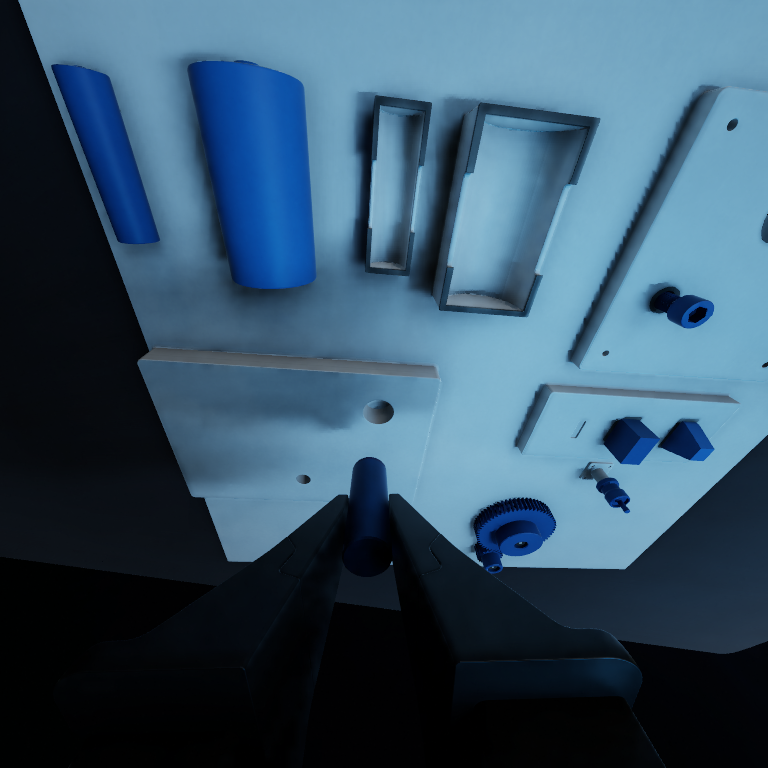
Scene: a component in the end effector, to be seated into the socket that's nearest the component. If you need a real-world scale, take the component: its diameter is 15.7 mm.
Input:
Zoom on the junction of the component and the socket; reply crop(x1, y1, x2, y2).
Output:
crop(180, 350, 510, 680)
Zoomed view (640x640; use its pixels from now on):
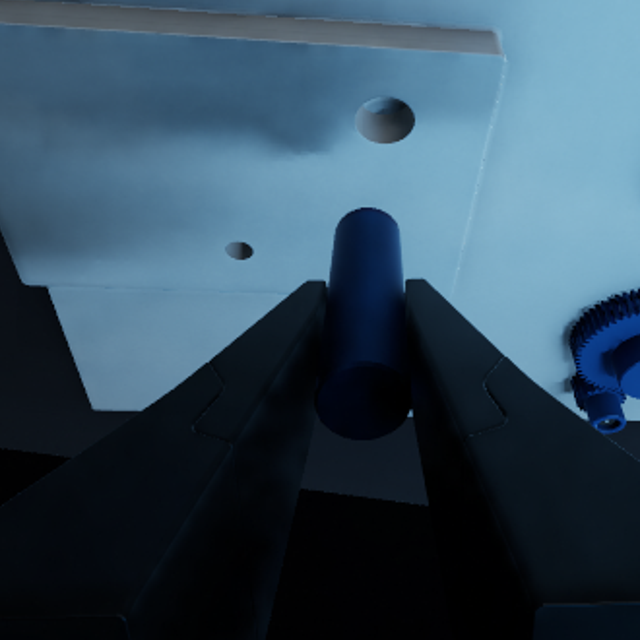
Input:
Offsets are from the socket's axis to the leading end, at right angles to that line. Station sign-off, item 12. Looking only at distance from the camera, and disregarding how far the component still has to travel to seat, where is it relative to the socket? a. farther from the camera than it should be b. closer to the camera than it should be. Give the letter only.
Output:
a
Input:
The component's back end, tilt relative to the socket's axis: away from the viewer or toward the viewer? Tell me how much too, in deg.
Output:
18° toward
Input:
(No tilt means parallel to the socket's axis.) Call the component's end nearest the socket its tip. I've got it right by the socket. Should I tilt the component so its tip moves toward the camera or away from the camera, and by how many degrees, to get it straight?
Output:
Tip toward the camera, 18°
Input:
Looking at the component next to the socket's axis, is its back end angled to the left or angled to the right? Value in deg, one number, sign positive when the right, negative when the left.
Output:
0
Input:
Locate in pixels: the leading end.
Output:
(367, 235)
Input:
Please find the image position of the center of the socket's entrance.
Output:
(384, 121)
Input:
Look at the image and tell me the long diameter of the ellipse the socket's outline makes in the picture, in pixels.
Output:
60
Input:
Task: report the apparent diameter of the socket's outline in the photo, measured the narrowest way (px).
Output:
46
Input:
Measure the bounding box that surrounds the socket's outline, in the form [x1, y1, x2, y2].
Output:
[355, 97, 414, 143]
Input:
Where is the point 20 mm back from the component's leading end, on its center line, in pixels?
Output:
(366, 288)
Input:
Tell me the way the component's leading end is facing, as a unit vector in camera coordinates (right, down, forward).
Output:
[-0.03, -0.27, 0.96]
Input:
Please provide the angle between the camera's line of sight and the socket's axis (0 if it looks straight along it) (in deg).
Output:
39
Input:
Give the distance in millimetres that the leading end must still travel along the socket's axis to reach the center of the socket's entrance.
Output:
35 mm
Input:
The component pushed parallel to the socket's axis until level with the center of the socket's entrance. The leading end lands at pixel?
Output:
(369, 139)
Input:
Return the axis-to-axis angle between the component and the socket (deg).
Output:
18
